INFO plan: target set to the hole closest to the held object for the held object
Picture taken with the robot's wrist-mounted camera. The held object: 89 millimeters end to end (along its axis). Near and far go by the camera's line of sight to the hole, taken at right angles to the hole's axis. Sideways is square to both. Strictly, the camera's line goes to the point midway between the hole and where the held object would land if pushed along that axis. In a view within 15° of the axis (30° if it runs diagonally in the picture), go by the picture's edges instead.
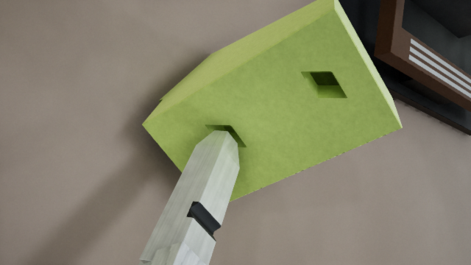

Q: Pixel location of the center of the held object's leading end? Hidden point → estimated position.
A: (226, 136)
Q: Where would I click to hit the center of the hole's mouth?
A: (226, 136)
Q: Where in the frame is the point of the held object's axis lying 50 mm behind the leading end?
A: (181, 245)
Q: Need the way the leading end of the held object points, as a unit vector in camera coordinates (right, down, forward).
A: [0.21, -0.56, 0.80]
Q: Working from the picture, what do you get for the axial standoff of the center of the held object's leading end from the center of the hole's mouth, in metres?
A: 0.0030 m
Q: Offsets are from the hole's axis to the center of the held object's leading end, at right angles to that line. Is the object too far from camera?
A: No
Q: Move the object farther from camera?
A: Yes
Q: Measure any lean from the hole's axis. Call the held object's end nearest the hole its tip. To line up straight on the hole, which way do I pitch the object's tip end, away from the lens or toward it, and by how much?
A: Away from the lens, 5°
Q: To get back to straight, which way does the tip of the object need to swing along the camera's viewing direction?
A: Away from the camera
